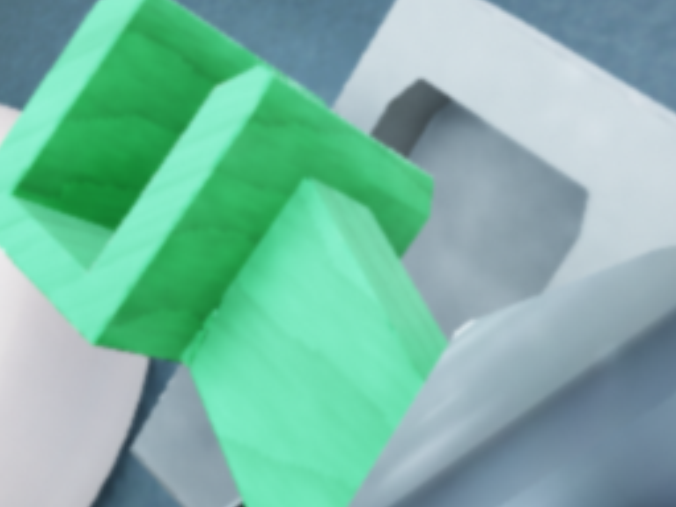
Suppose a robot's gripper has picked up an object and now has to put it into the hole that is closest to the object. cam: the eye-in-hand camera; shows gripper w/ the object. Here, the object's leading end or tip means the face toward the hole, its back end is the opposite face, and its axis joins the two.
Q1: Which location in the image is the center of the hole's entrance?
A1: (425, 251)

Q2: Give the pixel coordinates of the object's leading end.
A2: (311, 236)

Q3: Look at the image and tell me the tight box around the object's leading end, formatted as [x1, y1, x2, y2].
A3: [187, 95, 449, 391]

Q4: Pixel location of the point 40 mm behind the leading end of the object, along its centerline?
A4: (105, 145)

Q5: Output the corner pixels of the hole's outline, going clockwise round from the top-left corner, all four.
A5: (409, 69), (603, 199), (442, 446), (271, 296)

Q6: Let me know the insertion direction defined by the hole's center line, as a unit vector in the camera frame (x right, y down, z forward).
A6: [0.52, 0.13, 0.85]

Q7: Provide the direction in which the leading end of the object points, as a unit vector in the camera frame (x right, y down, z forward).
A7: [0.48, 0.31, 0.82]

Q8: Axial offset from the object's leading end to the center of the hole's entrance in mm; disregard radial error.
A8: 4.7 mm

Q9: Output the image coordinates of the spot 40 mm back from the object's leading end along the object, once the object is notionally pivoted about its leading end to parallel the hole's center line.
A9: (85, 223)

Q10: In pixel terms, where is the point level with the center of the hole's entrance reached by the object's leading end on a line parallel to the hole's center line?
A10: (331, 238)

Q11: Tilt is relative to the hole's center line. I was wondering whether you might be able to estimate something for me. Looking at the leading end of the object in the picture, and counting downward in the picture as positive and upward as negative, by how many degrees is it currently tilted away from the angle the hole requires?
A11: +10°

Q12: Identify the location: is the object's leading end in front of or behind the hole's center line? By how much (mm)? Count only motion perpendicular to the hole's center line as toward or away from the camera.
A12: Behind, 12.9 mm

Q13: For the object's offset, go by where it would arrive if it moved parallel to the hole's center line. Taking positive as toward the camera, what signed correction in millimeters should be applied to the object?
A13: +12.9 mm

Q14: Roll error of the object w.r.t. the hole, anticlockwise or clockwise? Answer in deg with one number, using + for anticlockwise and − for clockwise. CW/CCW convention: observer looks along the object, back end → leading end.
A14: 1

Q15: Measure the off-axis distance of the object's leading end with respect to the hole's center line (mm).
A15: 12.9 mm
